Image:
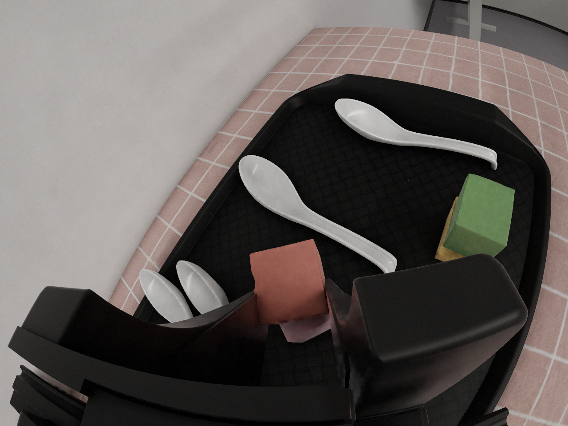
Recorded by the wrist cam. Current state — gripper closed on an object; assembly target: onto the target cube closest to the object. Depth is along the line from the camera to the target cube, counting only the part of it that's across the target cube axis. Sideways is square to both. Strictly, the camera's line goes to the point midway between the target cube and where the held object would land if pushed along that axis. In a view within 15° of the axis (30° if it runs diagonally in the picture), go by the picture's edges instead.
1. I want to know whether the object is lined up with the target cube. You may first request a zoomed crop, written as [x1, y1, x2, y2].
[200, 190, 400, 390]
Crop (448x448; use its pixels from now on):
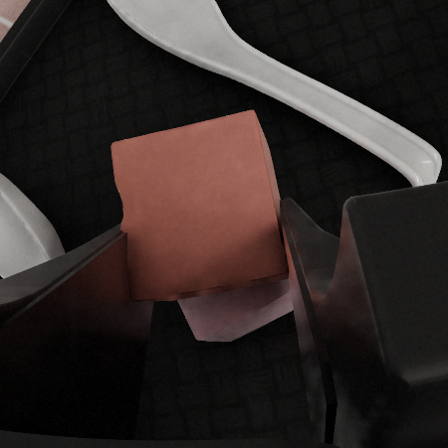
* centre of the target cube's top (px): (223, 260)
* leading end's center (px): (220, 223)
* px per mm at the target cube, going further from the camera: 3.5
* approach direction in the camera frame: [0.35, 0.47, 0.81]
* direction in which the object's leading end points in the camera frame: [0.24, 0.41, 0.88]
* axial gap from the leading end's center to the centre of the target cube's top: 6.7 mm
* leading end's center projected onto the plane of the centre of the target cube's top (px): (227, 227)
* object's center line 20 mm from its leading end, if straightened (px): (194, 206)
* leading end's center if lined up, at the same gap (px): (215, 256)

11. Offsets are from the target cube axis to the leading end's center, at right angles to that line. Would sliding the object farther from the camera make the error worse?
Yes

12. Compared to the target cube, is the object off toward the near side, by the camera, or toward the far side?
Toward the far side, 3.5 mm.

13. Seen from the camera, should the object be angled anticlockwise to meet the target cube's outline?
Yes

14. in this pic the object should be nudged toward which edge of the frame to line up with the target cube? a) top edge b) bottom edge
b

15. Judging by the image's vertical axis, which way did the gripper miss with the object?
Up

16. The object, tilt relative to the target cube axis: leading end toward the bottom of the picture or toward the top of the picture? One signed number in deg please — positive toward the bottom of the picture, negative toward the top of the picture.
-1

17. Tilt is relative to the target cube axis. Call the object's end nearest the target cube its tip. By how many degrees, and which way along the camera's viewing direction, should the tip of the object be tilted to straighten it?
8° toward the camera

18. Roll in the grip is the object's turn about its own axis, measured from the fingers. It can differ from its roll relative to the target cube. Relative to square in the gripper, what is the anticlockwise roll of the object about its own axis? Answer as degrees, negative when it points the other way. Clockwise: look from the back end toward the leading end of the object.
6
